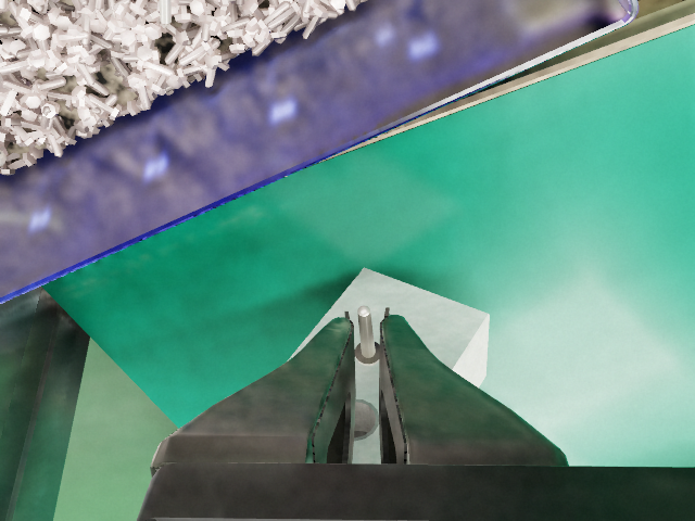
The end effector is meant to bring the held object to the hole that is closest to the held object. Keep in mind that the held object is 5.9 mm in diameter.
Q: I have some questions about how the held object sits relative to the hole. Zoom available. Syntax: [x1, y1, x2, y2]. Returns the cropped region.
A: [200, 240, 480, 520]
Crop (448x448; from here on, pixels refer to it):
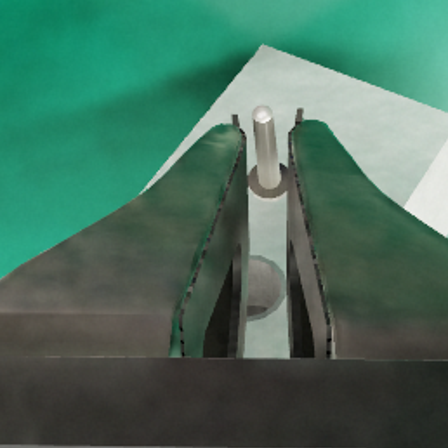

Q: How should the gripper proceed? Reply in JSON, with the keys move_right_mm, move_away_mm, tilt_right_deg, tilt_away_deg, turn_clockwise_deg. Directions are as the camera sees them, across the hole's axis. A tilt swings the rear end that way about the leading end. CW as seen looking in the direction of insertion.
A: {"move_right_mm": -4.9, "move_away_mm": 0.1, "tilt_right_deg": 1, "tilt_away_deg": 10, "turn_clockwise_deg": 0}

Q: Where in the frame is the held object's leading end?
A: (270, 187)

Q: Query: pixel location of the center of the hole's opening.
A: (246, 287)

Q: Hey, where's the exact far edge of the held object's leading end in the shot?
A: (268, 168)

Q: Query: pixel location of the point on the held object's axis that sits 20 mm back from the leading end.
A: (261, 108)

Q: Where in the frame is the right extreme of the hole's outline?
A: (281, 283)

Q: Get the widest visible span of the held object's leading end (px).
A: 44 px

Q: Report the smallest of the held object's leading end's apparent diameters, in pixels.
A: 38 px

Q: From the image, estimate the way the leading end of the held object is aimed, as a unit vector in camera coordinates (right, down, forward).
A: [0.07, 0.59, 0.81]

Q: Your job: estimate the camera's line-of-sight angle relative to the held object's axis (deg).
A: 29.3°

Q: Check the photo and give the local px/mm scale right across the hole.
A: 6.7

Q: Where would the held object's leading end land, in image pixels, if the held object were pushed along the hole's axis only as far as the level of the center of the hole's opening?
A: (279, 284)
